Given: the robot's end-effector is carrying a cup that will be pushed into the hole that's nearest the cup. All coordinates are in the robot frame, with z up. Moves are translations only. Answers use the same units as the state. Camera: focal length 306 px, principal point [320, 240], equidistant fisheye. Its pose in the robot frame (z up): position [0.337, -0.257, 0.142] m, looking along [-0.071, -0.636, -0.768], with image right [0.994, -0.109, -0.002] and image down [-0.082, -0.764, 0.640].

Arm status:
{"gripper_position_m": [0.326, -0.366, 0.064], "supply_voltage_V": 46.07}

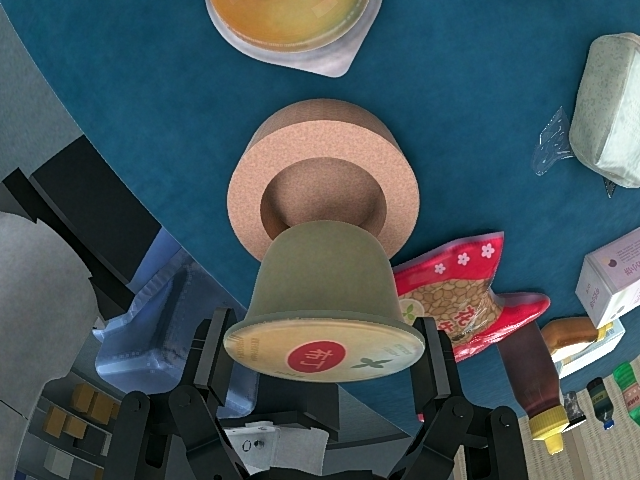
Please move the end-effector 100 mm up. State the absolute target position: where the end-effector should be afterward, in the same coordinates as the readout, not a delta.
[0.326, -0.366, 0.164]
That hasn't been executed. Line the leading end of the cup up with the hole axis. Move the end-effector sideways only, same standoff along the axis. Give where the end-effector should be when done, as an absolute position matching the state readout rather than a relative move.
[0.326, -0.355, 0.064]
